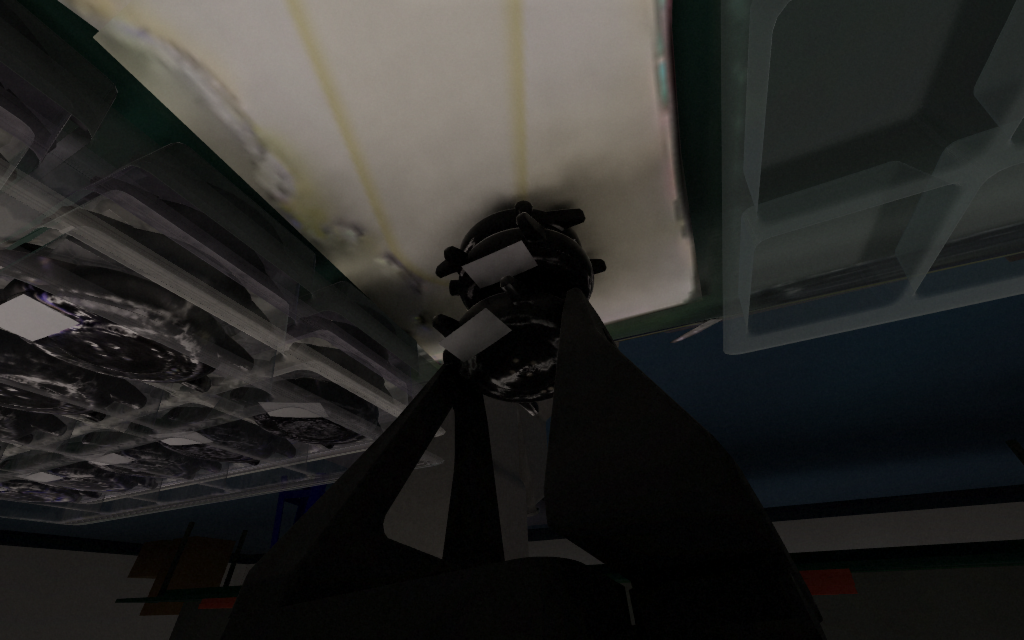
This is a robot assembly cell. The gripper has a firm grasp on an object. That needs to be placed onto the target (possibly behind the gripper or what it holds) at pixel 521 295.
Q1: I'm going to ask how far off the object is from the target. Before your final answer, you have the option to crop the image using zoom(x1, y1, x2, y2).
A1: zoom(400, 200, 620, 420)
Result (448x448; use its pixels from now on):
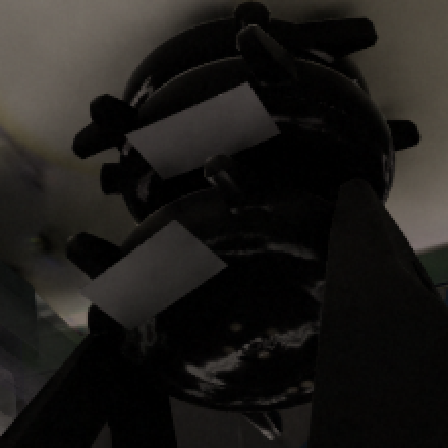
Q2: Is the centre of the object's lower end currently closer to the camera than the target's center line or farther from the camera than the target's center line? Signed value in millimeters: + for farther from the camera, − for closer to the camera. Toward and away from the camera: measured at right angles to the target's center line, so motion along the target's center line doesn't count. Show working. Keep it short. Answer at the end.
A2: Leading end at [248, 285], target at [247, 194]
Gap along the axis ≈ 8.9 mm
Pushed straight on, it lands at [246, 242]
Its miss has a component of 47.5 px farther from the camera
Scale that way ≈ 3.83 px/mm
Offset = 47.5 / 3.83 = 12.4 mm
Answer: +12.4
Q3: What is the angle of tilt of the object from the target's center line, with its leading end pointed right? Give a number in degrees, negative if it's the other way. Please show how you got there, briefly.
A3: Leading end at [248, 285]
10 mm back along its center line: [249, 331]
If it were straight, that would be at [251, 339]
The difference has a component of 1.0 px left
At about 6.49 px/mm, that's 1.0 / 6.49 = 0.2 mm
Its tail end leans asin(0.2 / 10) = 1° that way, so its leading end points right
Answer: +1
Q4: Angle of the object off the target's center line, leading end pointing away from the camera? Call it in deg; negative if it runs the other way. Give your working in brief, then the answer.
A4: Leading end at [248, 285]
10 mm back along its center line: [249, 331]
If it were straight, that would be at [251, 339]
The difference has a component of 6.7 px closer to the camera
At about 3.29 px/mm, that's 6.7 / 3.29 = 2.0 mm
Its tail end leans asin(2.0 / 10) = 12° that way, so its leading end points farther from the camera
Answer: +12
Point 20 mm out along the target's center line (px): [253, 301]
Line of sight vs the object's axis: 44°
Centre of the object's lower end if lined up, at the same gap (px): [250, 239]
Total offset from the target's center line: 12.4 mm
